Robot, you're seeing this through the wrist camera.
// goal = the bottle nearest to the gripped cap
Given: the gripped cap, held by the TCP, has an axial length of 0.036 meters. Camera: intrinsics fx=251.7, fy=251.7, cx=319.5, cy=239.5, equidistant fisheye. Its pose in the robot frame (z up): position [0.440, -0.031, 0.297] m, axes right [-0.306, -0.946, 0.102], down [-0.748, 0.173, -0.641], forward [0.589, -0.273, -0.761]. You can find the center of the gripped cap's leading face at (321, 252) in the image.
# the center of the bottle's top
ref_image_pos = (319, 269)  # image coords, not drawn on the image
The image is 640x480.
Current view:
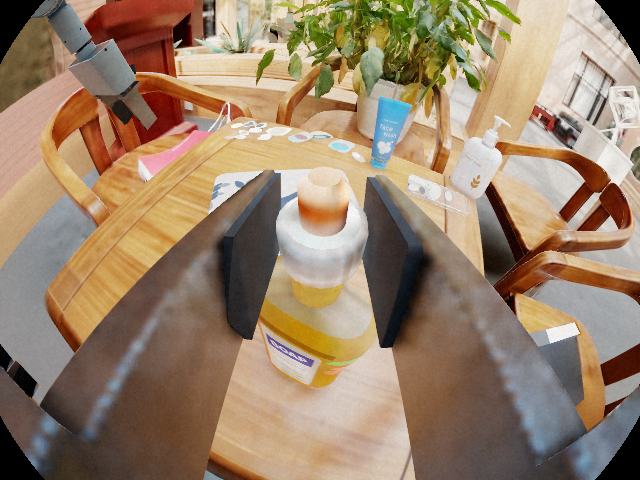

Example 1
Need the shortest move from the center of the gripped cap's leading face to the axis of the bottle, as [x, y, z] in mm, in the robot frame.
[4.5, -2.9, 0.0]

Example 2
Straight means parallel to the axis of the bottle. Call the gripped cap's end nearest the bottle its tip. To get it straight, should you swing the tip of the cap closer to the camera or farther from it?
closer

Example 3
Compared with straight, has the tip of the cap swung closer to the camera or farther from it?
farther

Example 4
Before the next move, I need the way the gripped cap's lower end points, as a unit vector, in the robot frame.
[0.01, -0.09, -1.00]

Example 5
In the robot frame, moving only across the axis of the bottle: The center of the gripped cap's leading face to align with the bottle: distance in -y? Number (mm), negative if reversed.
3

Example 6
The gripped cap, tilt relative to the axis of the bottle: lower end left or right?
Right

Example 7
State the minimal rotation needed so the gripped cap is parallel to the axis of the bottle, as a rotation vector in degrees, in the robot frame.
[5, 0, 0]

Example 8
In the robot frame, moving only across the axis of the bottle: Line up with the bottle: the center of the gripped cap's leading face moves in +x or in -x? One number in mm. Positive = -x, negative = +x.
-4

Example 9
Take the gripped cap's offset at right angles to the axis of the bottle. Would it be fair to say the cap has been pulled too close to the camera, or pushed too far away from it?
pulled

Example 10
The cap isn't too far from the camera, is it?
No, it isn't.
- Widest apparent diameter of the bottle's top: 55 px
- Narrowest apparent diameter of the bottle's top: 45 px
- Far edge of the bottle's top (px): (323, 247)
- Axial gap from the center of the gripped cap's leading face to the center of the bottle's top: 19 mm
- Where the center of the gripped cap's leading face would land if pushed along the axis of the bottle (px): (316, 278)
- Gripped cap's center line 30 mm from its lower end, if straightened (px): (332, 191)
